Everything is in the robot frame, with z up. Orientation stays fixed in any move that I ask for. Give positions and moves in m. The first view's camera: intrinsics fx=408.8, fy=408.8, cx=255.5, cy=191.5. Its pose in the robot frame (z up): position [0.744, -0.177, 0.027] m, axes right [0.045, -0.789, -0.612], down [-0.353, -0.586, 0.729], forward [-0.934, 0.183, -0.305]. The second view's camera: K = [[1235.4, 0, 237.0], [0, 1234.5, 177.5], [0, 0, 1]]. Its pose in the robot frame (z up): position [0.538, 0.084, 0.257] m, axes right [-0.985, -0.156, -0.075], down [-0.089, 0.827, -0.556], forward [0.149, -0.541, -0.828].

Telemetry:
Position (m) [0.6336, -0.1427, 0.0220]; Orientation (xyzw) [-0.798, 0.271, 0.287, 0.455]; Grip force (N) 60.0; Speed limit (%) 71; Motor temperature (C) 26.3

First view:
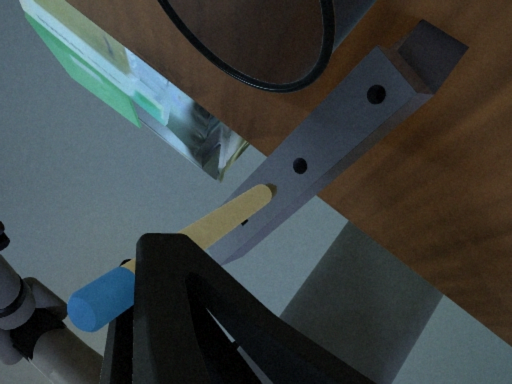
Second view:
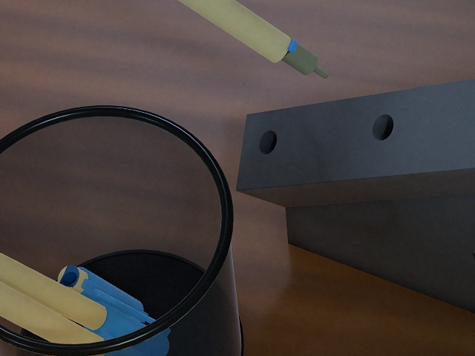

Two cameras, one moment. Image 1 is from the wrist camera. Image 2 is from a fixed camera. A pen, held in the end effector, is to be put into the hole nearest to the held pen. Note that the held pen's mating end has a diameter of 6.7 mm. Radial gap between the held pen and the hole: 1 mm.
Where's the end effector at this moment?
[0.6336, -0.1427, 0.0220]

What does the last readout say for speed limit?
71%

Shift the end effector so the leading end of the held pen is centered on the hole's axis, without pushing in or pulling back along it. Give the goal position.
[0.6344, -0.1356, 0.0188]
